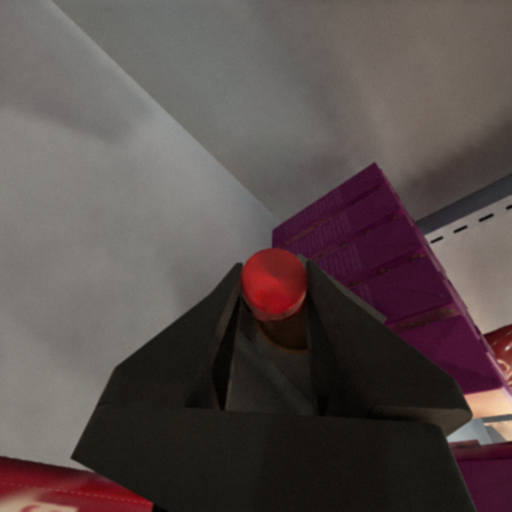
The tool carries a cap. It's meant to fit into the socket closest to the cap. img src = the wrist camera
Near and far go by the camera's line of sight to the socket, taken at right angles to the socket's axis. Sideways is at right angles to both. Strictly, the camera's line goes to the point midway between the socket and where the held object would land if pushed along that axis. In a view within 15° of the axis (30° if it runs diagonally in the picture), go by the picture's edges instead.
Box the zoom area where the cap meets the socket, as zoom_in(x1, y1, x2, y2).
zoom_in(160, 230, 380, 450)
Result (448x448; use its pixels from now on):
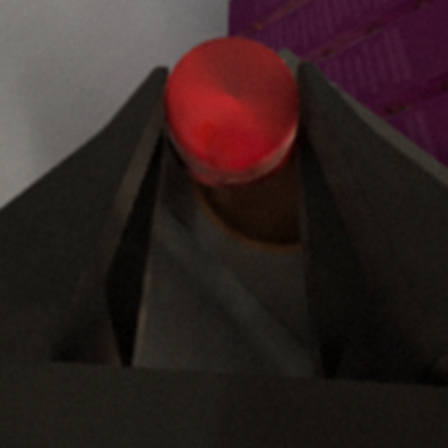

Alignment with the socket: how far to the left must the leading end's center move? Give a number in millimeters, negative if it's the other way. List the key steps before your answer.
Leading end at [231, 123], socket at [266, 176]
Gap along the axis ≈ 17.2 mm
Pushed straight in, it lands at [216, 161]
Its miss has a component of 51.8 px to the left
Scale that way ≈ 3.75 px/mm
Offset = 51.8 / 3.75 = 13.8 mm
Answer: -13.8

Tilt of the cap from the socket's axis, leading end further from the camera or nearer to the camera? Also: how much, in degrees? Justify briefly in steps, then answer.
If it were straight, the cap would be seen about 41° from end-on
It's seen about 15° from end-on
Its back end leans 41 - 15 = 26° nearer to the camera, so its leading end points further from the camera
Answer: 26° further
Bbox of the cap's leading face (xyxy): [165, 61, 297, 189]
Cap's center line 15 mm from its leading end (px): [231, 105]
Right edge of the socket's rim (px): [334, 208]
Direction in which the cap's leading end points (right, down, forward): [0.05, 0.37, 0.93]
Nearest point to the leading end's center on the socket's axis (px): [285, 138]
